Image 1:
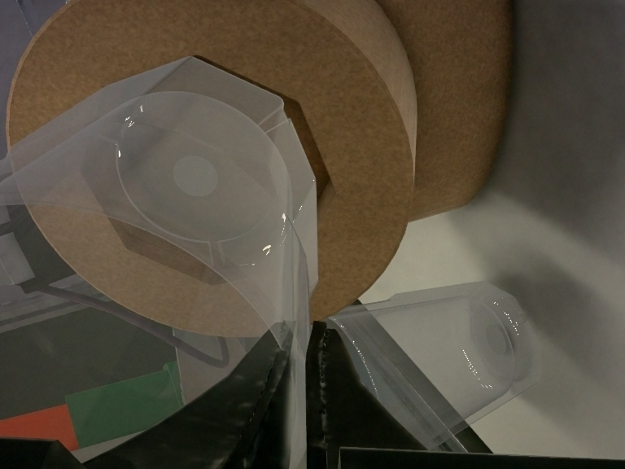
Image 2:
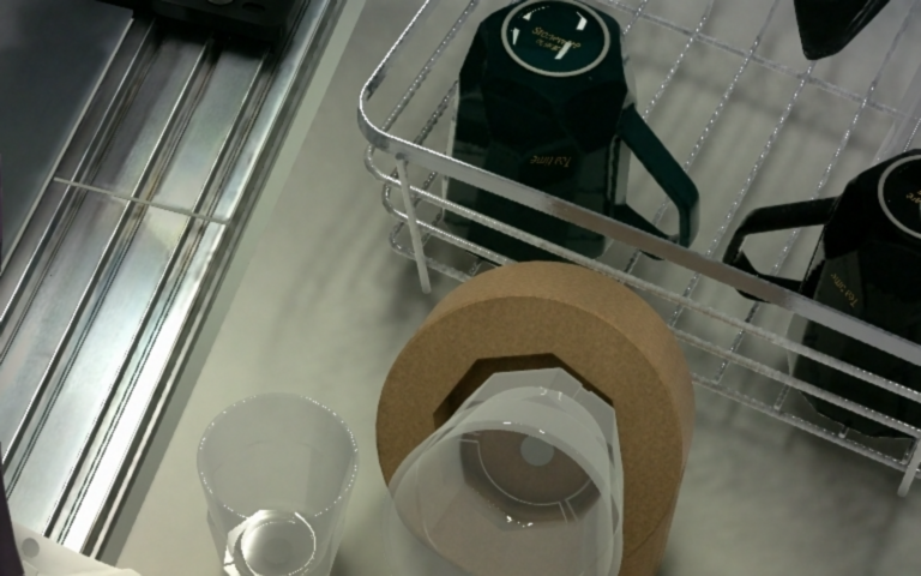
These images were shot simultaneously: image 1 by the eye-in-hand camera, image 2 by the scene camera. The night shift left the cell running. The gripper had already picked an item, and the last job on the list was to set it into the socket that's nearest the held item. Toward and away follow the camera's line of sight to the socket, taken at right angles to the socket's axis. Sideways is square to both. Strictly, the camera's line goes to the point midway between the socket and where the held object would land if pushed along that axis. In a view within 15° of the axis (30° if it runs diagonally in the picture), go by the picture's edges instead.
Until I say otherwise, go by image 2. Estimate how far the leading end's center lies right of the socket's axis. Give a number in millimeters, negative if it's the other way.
+4.6
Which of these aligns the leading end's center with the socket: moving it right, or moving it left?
Left
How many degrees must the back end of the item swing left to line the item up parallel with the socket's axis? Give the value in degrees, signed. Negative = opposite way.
+1
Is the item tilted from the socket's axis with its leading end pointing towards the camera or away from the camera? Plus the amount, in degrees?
1 degree towards
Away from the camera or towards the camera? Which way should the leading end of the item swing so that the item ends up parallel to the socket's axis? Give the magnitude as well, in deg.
1 degree away
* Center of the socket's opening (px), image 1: (205, 181)
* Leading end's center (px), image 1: (198, 170)
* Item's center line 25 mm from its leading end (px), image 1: (174, 215)
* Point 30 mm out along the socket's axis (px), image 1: (175, 239)
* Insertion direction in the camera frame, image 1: [0.13, -0.55, 0.83]
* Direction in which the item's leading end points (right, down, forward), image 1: [0.11, -0.53, 0.84]
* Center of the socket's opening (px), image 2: (526, 443)
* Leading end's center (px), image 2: (538, 446)
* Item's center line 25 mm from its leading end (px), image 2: (528, 470)
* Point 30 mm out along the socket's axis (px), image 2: (513, 469)
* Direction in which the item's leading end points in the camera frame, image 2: [0.18, -0.29, 0.94]
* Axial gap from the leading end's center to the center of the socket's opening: 2.4 mm
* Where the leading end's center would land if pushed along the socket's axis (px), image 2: (539, 444)
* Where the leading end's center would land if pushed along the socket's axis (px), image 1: (200, 166)
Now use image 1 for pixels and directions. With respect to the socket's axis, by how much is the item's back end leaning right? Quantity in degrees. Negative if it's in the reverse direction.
+1
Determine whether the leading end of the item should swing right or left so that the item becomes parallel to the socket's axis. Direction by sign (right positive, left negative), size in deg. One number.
+1
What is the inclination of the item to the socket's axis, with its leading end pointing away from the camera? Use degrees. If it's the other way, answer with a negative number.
+1
